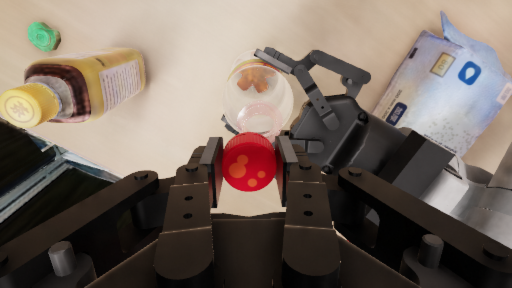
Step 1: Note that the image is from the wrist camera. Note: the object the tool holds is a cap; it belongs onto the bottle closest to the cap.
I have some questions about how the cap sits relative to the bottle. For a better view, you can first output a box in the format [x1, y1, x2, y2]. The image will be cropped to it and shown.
[190, 80, 300, 190]
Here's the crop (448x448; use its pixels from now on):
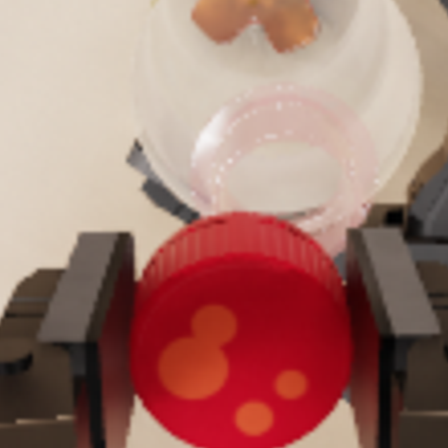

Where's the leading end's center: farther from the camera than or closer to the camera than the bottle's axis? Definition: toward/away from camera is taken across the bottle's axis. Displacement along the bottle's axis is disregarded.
Farther
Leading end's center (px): (240, 310)
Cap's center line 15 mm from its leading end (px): (242, 359)
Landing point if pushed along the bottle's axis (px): (237, 226)
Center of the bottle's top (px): (287, 205)

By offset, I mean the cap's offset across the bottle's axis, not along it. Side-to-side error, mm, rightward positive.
-8 mm

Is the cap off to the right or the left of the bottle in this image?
The left
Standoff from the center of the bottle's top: 33 mm
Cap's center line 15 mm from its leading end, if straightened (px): (242, 360)

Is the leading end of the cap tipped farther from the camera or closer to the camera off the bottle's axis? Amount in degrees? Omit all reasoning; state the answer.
Farther, 1°

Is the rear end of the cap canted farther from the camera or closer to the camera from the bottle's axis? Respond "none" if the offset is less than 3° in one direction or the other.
none
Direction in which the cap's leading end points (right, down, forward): [-0.04, -0.37, 0.93]
